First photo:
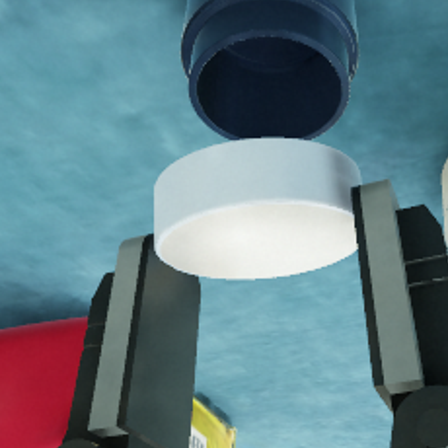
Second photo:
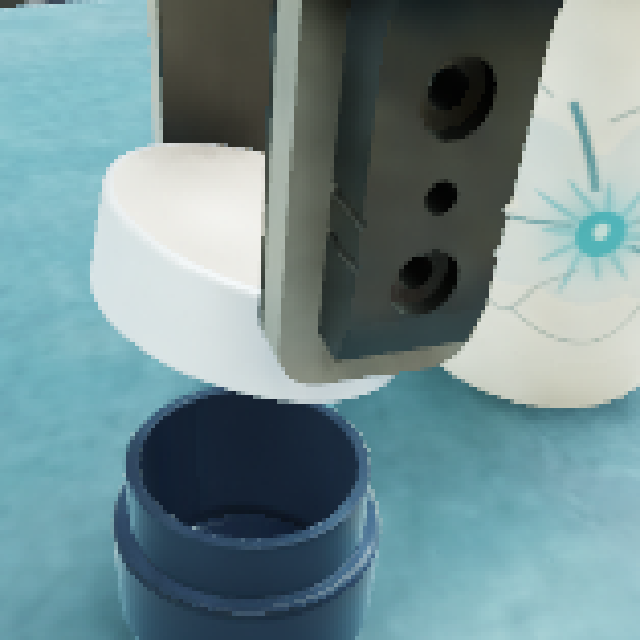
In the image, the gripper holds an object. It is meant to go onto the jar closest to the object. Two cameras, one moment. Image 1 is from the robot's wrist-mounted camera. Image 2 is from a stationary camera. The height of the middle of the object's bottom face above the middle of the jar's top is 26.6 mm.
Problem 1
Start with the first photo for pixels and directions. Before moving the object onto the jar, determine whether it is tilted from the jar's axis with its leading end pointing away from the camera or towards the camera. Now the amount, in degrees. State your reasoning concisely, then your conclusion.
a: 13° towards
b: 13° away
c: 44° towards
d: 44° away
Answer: If it were straight, the object would be seen about 52° from end-on
It's seen about 65° from end-on
Its tail end leans 65 - 52 = 13° away from the camera, so its leading end points towards the camera
Answer: a
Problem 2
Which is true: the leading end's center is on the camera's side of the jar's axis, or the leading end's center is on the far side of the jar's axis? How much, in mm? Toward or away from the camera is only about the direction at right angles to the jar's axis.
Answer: 0.0 mm
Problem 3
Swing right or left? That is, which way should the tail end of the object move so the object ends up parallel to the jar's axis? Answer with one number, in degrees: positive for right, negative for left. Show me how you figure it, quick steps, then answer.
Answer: Leading end at (258, 188)
10 mm back along its center line: (262, 236)
If it were straight, that would be at (257, 231)
The difference has a component of 5.3 px right
At about 5.34 px/mm, that's 5.3 / 5.34 = 1.0 mm
Its tail end leans asin(1.0 / 10) = 6° that way, so its leading end points left
Answer: -6
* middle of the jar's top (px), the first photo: (269, 94)
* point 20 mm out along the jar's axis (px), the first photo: (268, 163)
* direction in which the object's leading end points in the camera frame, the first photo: [-0.10, -0.89, 0.44]
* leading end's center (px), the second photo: (251, 308)
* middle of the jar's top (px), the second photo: (249, 459)
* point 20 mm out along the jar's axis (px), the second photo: (251, 344)
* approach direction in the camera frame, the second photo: [-0.06, 0.66, 0.75]
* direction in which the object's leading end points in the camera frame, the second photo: [-0.27, 0.71, 0.65]
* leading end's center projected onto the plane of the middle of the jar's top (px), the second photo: (248, 467)
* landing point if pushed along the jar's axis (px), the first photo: (261, 94)
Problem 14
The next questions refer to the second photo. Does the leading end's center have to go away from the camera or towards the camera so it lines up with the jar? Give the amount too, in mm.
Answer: 1.7 mm away
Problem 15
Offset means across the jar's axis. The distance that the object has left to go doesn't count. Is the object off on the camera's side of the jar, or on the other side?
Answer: the camera's side
